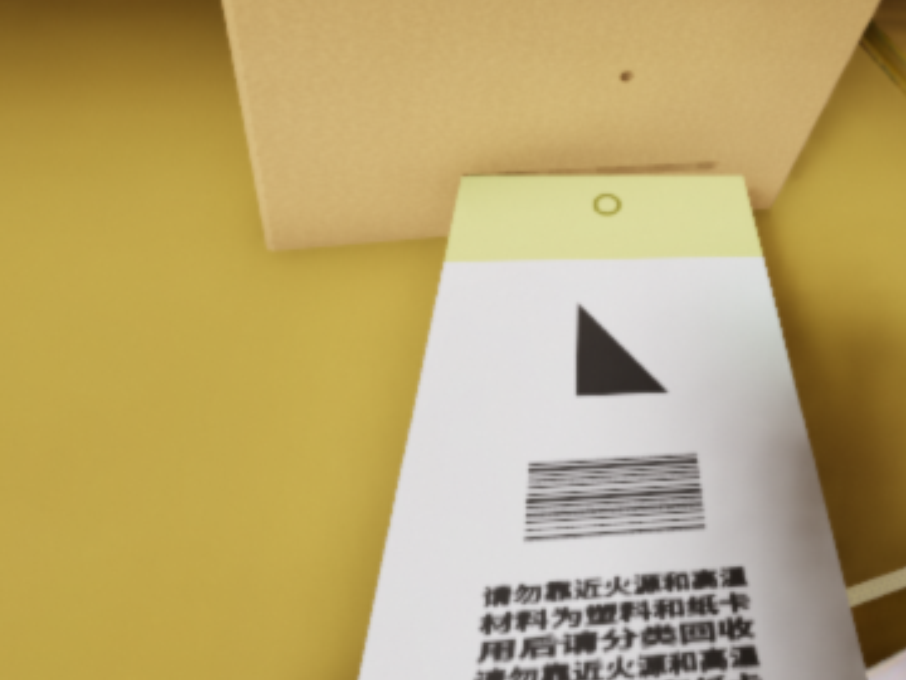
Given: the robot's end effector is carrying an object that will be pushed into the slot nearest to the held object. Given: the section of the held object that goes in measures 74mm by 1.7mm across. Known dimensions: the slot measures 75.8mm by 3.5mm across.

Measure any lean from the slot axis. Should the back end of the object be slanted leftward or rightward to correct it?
It should be slanted rightward.
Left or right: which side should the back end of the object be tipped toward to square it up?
Right
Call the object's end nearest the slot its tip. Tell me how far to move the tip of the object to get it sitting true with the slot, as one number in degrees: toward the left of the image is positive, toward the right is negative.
12°
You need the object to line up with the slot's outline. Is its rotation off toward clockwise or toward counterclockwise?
It's off toward counterclockwise.
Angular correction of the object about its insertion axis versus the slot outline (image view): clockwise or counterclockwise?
clockwise
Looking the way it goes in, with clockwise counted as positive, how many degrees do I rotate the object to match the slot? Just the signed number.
+9
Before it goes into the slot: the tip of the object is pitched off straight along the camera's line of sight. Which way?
Away from the lens
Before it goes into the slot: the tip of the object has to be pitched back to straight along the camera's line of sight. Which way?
Toward the lens
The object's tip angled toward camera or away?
away
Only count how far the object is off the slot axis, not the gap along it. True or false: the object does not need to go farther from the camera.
False
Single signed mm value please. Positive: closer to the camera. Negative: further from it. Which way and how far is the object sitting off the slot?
9
